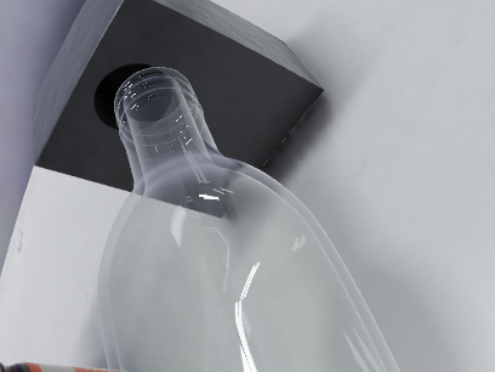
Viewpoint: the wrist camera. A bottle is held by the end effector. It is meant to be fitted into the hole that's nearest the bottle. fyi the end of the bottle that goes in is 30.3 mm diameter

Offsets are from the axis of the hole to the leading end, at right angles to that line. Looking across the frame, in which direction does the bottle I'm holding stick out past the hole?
To the right.
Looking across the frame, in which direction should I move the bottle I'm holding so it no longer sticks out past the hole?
To the left.
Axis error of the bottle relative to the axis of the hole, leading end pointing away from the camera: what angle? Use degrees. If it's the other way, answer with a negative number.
-5
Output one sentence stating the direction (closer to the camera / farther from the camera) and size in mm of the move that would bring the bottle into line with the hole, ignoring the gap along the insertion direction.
Move it 4 mm farther from the camera.
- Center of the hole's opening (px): (133, 98)
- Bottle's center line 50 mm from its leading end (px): (185, 191)
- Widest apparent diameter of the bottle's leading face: 79 px
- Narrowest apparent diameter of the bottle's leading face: 61 px
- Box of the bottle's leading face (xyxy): [113, 65, 190, 128]
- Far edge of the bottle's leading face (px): (161, 125)
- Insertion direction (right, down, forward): [-0.32, -0.75, 0.58]
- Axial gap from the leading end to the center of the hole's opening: 10 mm
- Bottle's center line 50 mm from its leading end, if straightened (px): (183, 182)
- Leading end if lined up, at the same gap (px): (137, 112)
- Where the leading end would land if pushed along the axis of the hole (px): (147, 84)
